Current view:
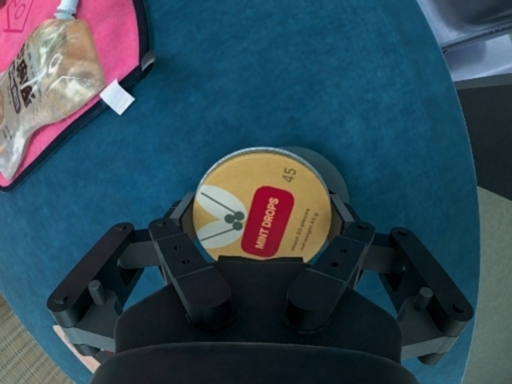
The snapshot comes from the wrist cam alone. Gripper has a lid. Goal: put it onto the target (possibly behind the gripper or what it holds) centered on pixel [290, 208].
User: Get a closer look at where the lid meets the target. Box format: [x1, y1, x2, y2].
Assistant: [140, 50, 430, 340]
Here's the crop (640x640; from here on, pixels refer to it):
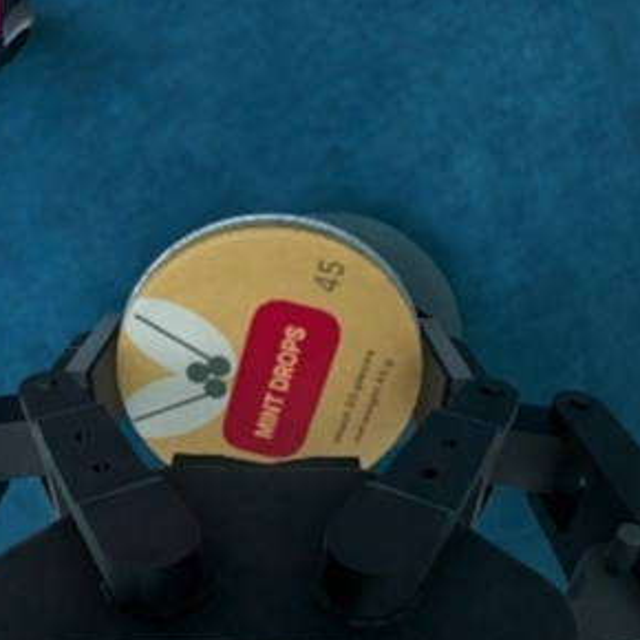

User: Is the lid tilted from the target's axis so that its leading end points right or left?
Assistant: left

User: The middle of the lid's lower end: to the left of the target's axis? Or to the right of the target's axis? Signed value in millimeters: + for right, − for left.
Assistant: -16.1

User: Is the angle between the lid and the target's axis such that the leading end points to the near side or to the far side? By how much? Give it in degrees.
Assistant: 5° to the near side

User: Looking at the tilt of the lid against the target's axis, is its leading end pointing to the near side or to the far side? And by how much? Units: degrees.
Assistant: 5° to the near side
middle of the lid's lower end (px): [269, 365]
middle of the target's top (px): [331, 349]
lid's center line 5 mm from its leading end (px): [269, 374]
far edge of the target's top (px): [319, 464]
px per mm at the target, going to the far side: 3.4
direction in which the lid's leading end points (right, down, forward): [0.03, -0.36, 0.93]
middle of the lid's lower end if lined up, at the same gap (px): [333, 369]
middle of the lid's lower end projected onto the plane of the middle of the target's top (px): [274, 345]
